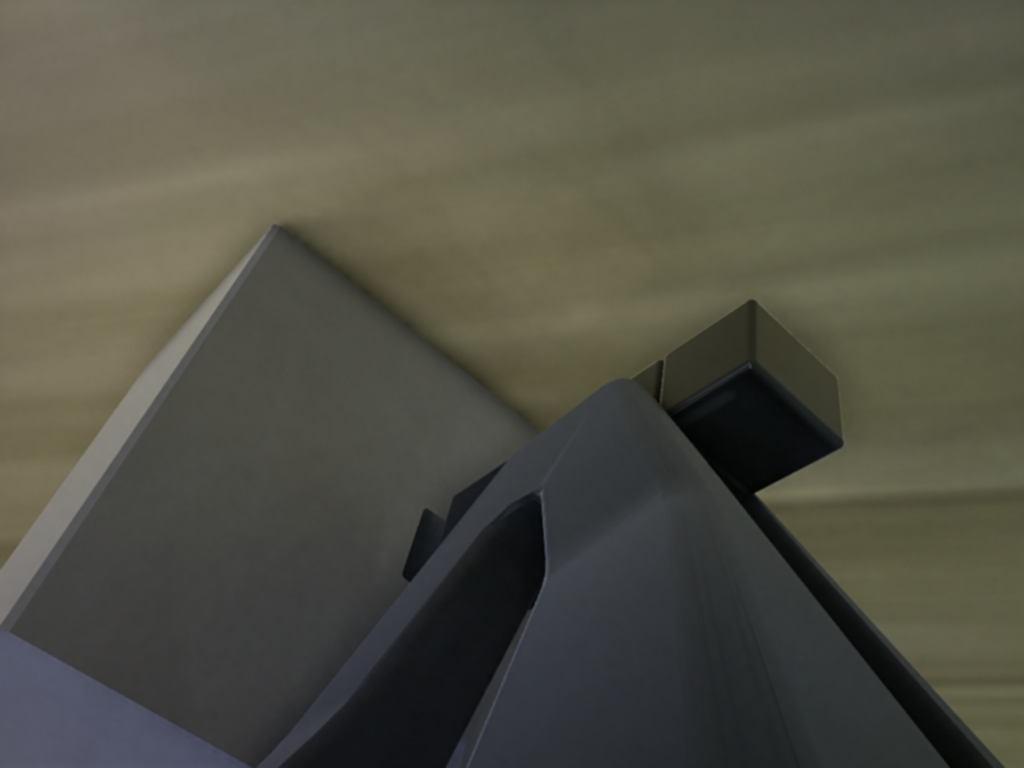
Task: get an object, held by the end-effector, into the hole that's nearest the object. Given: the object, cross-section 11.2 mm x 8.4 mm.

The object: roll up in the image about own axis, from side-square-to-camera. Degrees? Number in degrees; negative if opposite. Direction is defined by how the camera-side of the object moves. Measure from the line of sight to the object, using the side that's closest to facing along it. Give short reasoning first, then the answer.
Across its leading end, its midline runs from (442, 526) to (524, 585)
Square to the camera, that would run from (456, 508) to (512, 605)
So it's rolled about 34° down in the image
So: -34

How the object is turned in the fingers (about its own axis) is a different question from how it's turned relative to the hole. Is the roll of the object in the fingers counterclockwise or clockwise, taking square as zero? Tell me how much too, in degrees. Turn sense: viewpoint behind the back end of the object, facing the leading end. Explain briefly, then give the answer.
Across its leading end, its midline runs from (442, 526) to (524, 585)
Square in the fingers, that would run from (443, 522) to (523, 588)
So it's rolled about 5° counterclockwise
So: counterclockwise, 5°

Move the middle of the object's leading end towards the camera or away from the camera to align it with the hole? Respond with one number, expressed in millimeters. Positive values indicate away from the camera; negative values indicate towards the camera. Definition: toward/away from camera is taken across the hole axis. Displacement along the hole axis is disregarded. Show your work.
Leading end at (484, 556), hole at (457, 571)
Gap along the axis ≈ 6.9 mm
Pushed straight in, it lands at (442, 580)
Its miss has a component of 17.9 px towards the camera
Scale that way ≈ 6.74 px/mm
Offset = 17.9 / 6.74 = 2.7 mm
So: 2.7

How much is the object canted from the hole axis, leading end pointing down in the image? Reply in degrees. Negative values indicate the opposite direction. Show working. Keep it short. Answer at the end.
Leading end at (484, 556)
30 mm back along its center line: (714, 420)
If it were straight, that would be at (714, 421)
The difference has a component of 0.6 px up in the image
At about 12.15 px/mm, that's 0.6 / 12.15 = 0.0 mm
Its back end leans asin(0.0 / 30) = 0° that way
So: 0

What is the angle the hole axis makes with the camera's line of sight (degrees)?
46°
